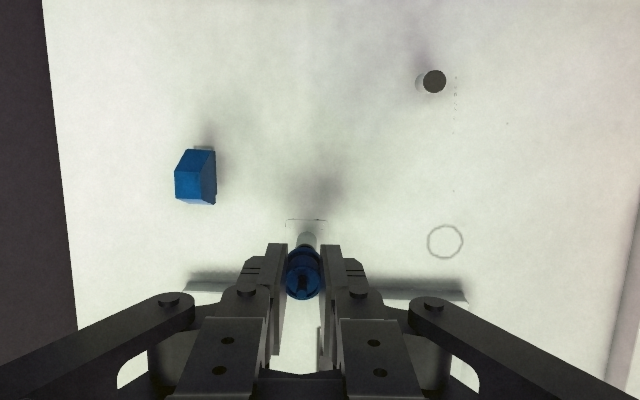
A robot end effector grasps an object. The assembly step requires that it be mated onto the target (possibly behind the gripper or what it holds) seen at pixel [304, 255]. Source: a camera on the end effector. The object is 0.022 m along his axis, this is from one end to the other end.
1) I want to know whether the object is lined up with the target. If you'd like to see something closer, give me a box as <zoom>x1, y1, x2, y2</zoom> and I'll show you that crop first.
<zoom>240, 220, 340, 320</zoom>
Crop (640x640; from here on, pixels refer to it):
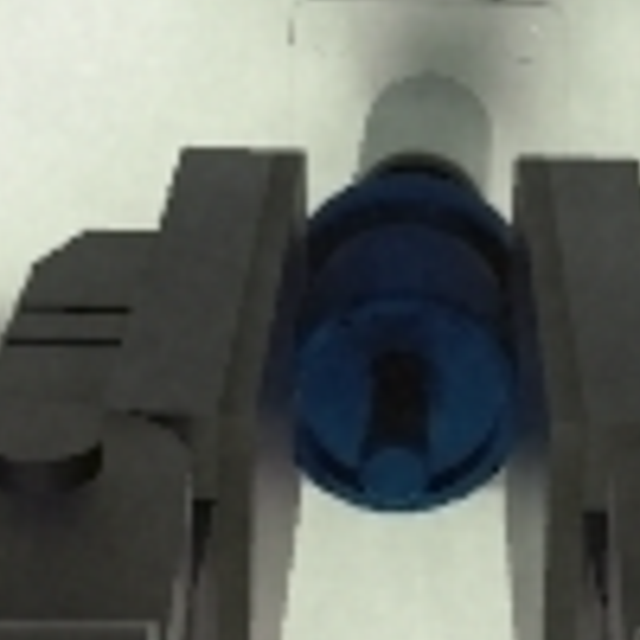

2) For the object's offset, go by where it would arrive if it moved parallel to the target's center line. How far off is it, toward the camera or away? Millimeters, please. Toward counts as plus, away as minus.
-3 mm

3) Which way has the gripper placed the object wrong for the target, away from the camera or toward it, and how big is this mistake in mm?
Away from the camera, 3 mm.

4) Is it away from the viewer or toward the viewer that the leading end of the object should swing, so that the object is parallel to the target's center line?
away

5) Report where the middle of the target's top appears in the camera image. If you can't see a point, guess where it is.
[415, 226]

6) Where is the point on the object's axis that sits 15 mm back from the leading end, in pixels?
[403, 402]

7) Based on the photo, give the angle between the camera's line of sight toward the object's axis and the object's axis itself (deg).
26

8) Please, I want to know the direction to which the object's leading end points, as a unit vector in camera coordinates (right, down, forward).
[-0.02, -0.30, 0.95]

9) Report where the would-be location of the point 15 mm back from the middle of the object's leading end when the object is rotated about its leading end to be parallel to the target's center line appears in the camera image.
[388, 383]

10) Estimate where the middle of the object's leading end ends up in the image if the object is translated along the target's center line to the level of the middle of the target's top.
[410, 269]
